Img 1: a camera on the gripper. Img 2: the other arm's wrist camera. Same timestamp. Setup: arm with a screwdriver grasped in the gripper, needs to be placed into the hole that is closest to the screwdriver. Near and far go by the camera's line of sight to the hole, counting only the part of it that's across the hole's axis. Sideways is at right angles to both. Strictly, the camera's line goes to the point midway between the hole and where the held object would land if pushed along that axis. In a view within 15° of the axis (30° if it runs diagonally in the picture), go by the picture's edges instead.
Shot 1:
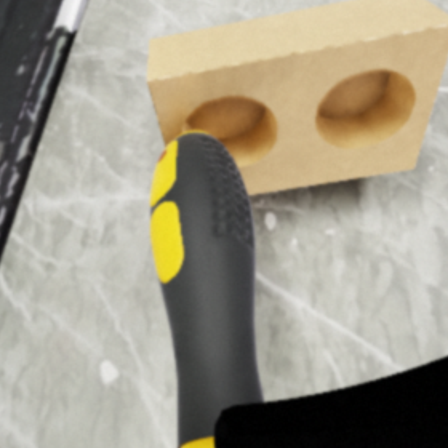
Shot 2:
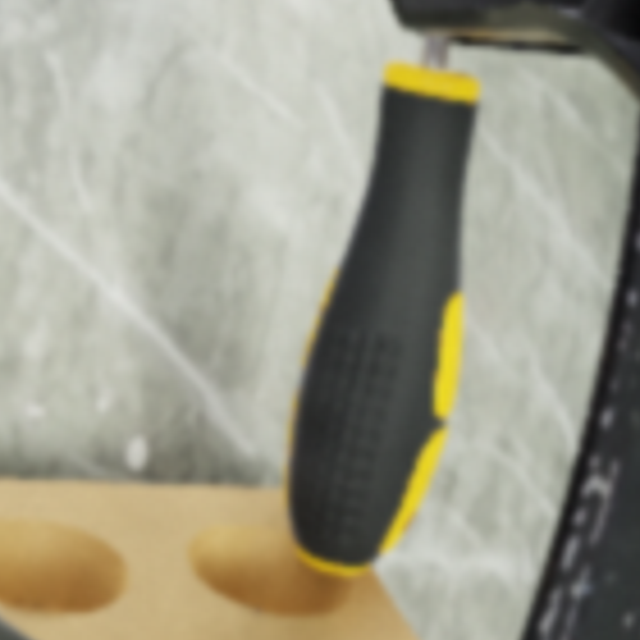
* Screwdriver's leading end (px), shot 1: (193, 146)
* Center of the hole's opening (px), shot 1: (230, 135)
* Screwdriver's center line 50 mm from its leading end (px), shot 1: (205, 255)
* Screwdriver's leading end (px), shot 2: (333, 555)
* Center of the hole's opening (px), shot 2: (270, 568)
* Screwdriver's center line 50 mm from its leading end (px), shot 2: (389, 332)
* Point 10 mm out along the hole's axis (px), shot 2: (282, 527)
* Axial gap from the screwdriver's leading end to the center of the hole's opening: 0.0030 m
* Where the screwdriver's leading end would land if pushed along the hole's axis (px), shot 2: (329, 567)
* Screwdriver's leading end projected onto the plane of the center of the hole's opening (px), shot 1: (193, 142)
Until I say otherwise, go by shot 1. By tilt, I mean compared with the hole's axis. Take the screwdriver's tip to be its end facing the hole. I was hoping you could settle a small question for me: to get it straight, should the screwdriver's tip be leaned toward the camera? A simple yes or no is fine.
No
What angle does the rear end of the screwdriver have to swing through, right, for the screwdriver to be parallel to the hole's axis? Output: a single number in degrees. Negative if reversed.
-0.4
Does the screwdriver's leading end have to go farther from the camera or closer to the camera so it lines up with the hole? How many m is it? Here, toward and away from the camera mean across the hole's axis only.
Closer, 0.0005 m
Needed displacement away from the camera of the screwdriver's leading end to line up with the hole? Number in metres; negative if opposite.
-0.0005
